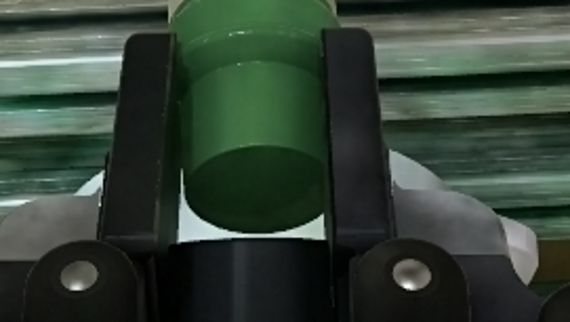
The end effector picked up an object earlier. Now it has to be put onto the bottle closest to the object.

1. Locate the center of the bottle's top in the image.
(260, 192)
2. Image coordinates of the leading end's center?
(250, 246)
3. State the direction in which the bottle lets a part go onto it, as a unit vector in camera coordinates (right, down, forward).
[-0.02, -0.67, 0.74]
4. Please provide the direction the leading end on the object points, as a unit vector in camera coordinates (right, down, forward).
[-0.02, -0.93, 0.36]
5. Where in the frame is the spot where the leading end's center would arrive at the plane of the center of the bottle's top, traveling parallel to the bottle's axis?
(248, 192)
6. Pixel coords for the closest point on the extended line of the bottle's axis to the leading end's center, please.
(263, 245)
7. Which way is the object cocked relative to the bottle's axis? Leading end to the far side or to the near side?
Near side
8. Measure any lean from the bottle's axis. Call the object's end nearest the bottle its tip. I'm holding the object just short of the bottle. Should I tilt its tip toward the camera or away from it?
Away from the camera.
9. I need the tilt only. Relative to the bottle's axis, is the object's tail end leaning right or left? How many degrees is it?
Left, 1°
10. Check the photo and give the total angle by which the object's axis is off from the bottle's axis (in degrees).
27°
